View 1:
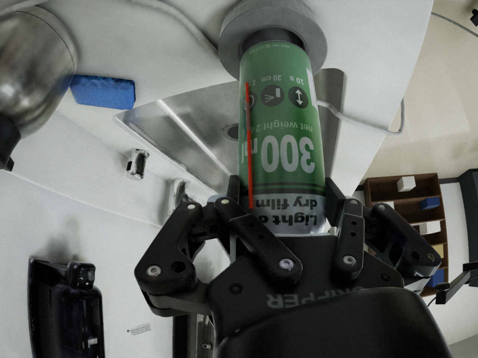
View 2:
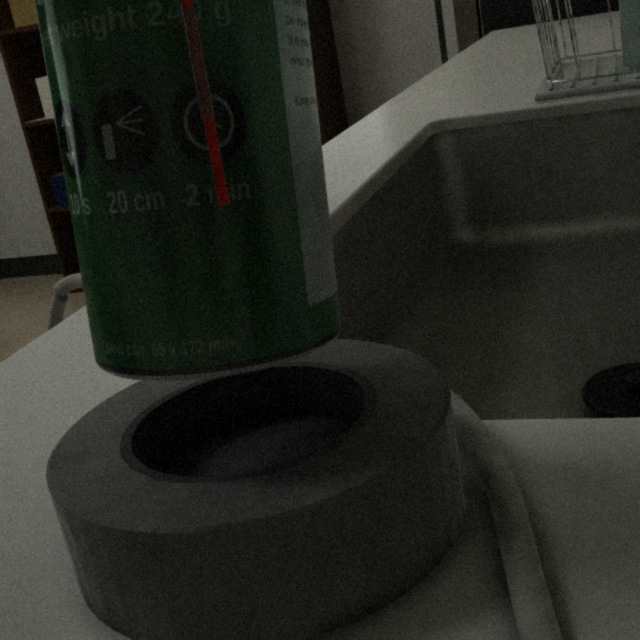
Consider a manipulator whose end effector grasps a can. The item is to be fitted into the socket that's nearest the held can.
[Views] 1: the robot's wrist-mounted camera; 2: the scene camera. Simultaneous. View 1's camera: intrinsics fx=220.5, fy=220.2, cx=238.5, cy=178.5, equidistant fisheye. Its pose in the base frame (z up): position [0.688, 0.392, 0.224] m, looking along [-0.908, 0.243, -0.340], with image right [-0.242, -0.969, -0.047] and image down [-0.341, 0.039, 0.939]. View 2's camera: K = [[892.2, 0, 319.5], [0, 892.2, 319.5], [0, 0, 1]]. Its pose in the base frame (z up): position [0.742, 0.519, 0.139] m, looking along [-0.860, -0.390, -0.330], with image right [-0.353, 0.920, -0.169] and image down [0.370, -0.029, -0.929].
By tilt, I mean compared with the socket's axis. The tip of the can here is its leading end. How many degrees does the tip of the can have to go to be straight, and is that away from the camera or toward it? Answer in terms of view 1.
8°, away from the camera

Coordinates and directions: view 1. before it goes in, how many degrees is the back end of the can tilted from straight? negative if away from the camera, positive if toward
-8°

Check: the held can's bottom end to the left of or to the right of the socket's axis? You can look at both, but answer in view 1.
right

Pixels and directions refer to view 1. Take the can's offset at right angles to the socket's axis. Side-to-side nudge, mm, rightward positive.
-0.8 mm

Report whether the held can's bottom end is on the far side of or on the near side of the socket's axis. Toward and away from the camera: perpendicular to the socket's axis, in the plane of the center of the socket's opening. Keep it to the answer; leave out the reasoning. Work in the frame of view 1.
near side

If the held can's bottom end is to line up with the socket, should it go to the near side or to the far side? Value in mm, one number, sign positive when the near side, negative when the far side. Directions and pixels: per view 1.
-4.9
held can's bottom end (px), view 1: (274, 63)
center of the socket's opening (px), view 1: (273, 53)
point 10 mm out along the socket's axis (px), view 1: (273, 59)
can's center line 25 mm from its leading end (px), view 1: (276, 83)
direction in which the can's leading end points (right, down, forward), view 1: [0.02, -0.98, 0.21]
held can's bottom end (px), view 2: (221, 349)
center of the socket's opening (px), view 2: (248, 415)
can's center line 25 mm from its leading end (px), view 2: (208, 258)
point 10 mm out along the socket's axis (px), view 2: (241, 383)
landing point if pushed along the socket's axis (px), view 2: (237, 423)
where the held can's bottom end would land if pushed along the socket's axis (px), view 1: (273, 50)

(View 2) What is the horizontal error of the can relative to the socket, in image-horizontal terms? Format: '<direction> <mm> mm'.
left 3.4 mm

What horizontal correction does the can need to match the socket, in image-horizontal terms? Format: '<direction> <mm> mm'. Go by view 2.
right 3.4 mm
